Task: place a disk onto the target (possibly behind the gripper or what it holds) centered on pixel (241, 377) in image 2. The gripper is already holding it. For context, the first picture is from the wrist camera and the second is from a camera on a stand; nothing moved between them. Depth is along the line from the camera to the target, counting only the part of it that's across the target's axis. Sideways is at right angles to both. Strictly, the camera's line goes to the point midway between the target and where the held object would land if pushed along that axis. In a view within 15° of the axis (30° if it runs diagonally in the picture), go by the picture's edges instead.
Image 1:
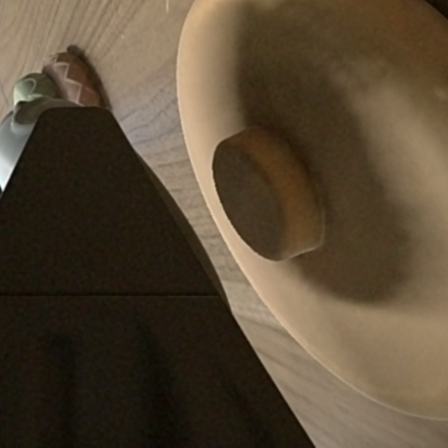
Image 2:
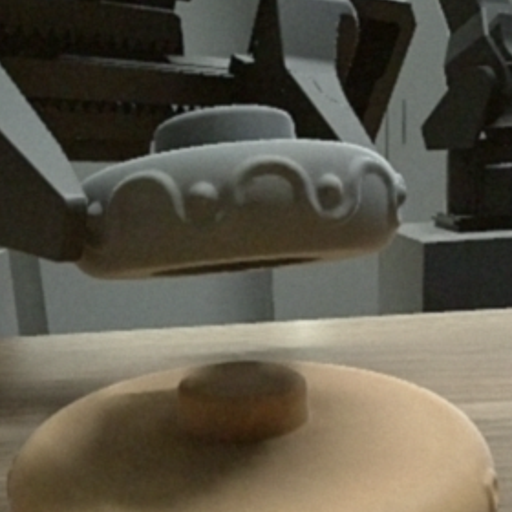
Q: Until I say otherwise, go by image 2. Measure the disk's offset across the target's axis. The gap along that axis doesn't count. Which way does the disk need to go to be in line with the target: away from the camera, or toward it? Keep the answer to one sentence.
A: It needs to go away from the camera.
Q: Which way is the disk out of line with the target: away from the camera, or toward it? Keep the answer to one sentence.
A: It is out of line toward the camera.
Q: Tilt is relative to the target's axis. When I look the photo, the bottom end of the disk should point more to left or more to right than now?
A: left
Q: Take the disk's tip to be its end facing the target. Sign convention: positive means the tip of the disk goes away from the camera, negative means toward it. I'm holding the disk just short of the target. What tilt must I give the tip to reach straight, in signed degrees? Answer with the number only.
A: 11.7
